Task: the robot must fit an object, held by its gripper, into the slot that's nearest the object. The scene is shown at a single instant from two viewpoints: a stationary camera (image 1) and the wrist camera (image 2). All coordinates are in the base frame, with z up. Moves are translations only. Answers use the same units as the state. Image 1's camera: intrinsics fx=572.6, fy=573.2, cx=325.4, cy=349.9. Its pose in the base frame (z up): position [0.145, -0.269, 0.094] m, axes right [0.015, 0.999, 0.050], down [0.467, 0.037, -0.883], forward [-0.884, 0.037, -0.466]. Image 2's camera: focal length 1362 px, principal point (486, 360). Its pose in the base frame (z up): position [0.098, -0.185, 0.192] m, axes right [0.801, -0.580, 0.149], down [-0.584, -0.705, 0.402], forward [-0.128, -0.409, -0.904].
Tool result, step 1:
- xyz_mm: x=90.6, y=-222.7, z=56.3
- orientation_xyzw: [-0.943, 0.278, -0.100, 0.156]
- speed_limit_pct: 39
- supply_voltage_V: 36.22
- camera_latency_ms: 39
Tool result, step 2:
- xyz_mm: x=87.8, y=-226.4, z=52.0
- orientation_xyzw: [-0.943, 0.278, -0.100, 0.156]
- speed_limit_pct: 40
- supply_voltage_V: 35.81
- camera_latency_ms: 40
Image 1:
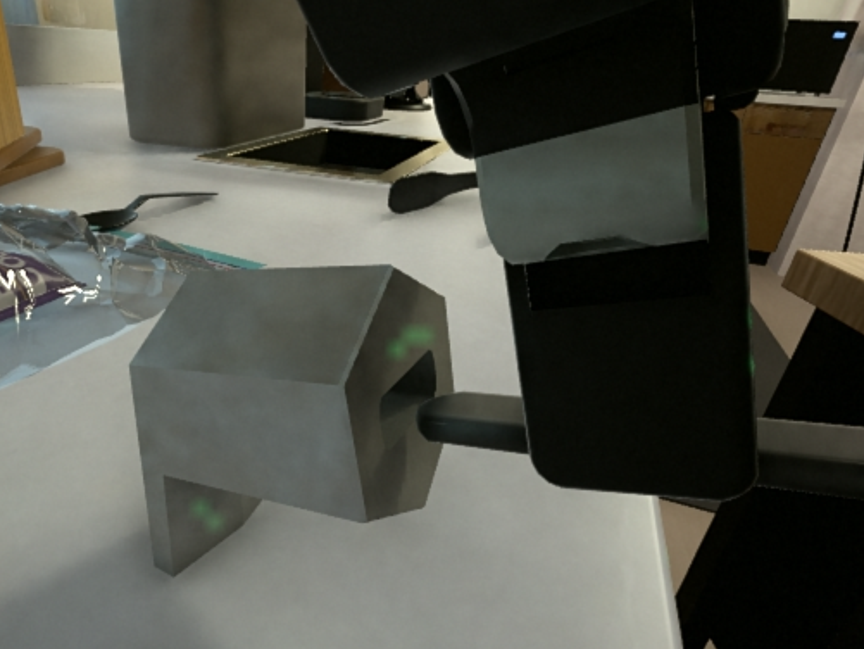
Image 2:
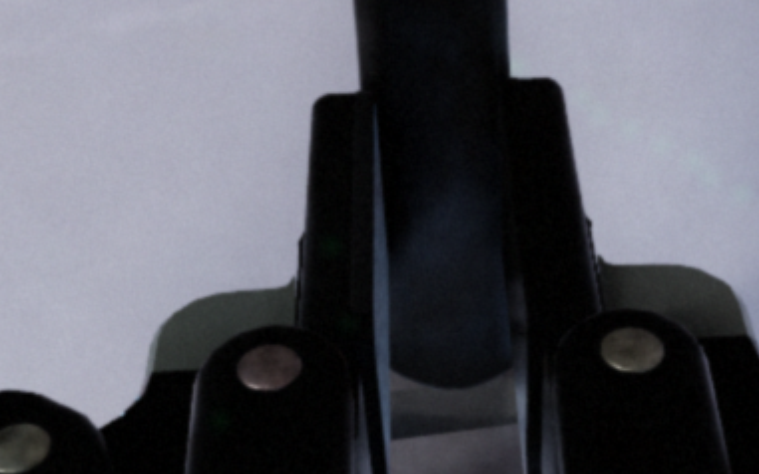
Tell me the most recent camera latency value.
40 ms
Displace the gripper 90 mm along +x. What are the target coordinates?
x=177.8, y=-226.4, z=52.0
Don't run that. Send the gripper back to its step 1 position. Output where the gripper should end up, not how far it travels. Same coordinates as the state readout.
x=90.6, y=-222.7, z=56.3
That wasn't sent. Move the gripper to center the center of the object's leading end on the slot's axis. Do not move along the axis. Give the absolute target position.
x=86.2, y=-225.8, z=53.4
